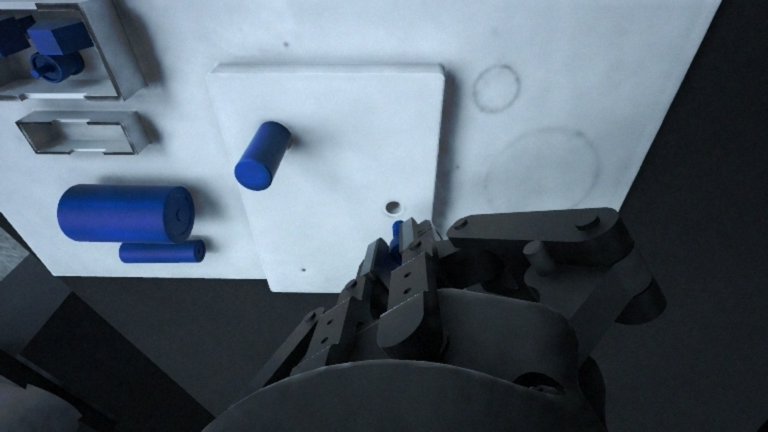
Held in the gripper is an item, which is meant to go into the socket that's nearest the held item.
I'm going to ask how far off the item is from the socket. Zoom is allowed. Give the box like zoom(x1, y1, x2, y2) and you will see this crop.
zoom(340, 170, 440, 270)
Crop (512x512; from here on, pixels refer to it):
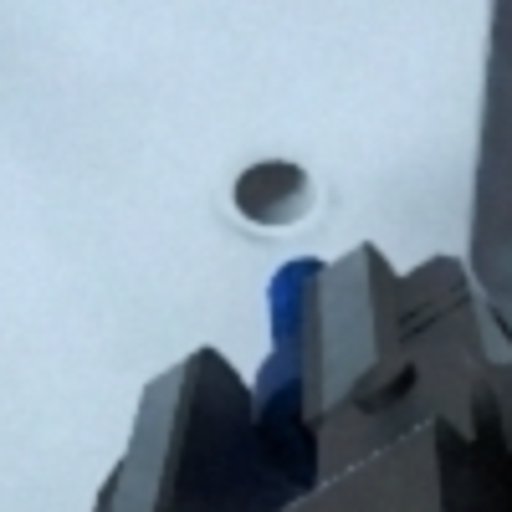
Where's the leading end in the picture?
(307, 292)
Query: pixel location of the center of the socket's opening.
(275, 194)
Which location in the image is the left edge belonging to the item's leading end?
(267, 293)
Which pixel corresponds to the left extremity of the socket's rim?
(234, 194)
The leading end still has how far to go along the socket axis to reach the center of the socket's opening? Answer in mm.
16.4 mm
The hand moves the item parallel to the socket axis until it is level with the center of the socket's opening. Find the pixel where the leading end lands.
(306, 194)
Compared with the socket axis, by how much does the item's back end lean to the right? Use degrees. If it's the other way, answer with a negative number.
3.1
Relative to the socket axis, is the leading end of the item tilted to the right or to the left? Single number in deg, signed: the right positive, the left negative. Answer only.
-3.1
